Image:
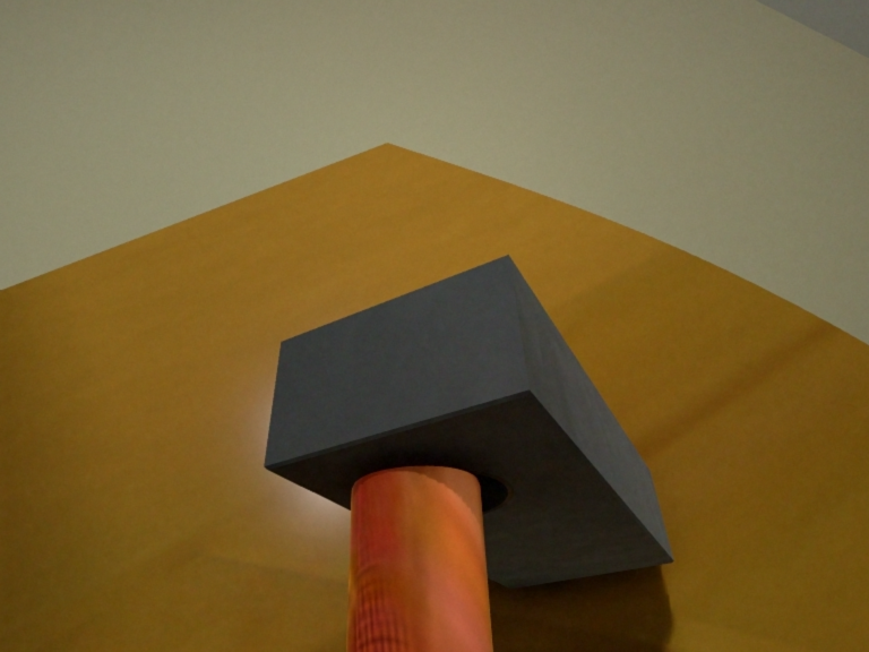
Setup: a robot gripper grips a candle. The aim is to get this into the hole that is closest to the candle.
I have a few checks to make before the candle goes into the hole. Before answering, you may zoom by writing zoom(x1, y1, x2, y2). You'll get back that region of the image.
zoom(290, 342, 600, 652)
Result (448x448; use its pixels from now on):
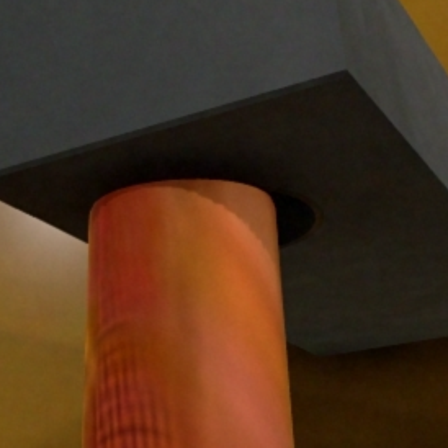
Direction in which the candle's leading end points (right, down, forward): [-0.05, -0.85, 0.52]

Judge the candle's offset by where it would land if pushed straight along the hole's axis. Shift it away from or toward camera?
Away

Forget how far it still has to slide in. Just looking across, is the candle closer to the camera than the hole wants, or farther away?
closer
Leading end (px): (182, 208)
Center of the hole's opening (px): (221, 225)
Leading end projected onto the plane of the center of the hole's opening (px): (182, 195)
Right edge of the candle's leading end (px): (274, 203)

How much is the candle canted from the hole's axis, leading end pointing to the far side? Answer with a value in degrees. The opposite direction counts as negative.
-5

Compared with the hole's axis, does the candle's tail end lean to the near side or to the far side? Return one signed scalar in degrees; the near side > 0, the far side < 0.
-5

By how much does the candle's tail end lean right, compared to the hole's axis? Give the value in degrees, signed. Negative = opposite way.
0

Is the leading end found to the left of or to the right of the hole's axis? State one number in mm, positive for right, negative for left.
-5.7
